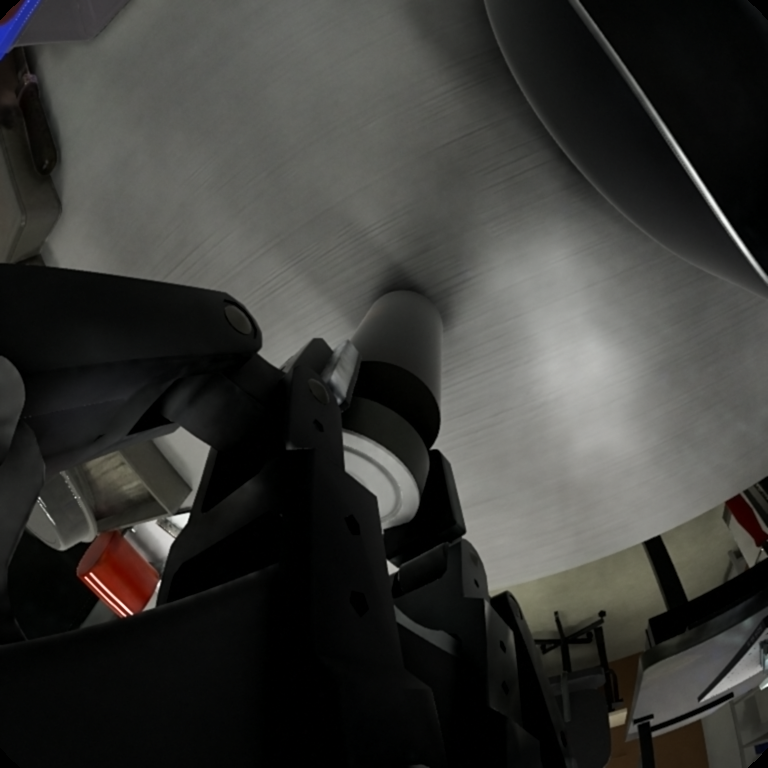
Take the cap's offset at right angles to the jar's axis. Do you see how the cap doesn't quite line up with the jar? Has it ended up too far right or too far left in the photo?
It's ended up too far left.
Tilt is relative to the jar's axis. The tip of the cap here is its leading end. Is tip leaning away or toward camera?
toward
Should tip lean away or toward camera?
away
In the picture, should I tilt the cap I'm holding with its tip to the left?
Yes
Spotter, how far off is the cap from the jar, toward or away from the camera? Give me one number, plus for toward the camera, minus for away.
-2.4 mm
